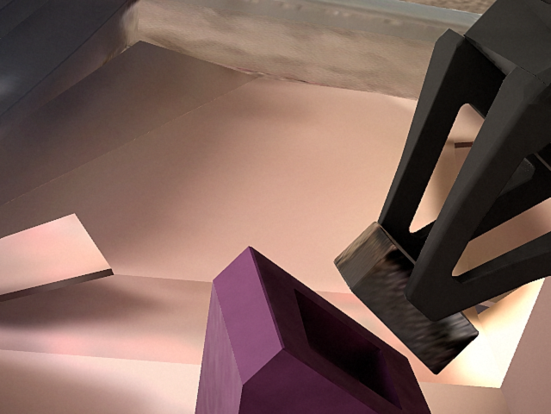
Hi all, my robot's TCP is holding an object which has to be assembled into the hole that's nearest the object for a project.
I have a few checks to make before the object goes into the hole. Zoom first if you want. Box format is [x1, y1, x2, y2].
[250, 194, 470, 414]
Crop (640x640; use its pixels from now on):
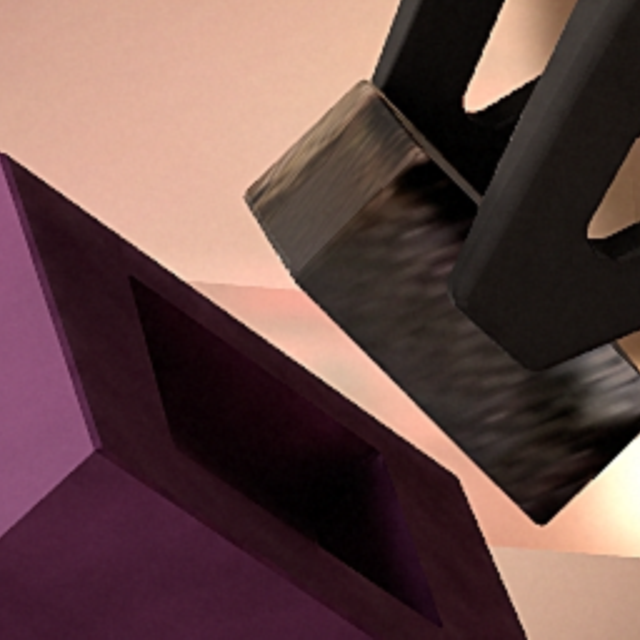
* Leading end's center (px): (385, 361)
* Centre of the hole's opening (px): (283, 450)
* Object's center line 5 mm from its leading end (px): (418, 330)
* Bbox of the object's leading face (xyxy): [238, 198, 539, 531]
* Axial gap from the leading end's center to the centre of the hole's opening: 16 mm
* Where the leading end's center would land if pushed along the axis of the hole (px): (283, 453)
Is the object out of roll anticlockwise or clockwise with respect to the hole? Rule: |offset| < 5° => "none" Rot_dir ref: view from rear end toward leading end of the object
Clockwise
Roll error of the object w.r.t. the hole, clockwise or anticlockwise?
Clockwise
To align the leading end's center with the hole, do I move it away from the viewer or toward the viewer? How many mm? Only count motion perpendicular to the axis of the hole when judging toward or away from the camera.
1 mm away
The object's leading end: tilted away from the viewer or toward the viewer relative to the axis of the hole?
Toward
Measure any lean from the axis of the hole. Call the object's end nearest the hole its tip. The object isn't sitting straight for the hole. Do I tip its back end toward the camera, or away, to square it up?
Toward
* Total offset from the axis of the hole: 1 mm
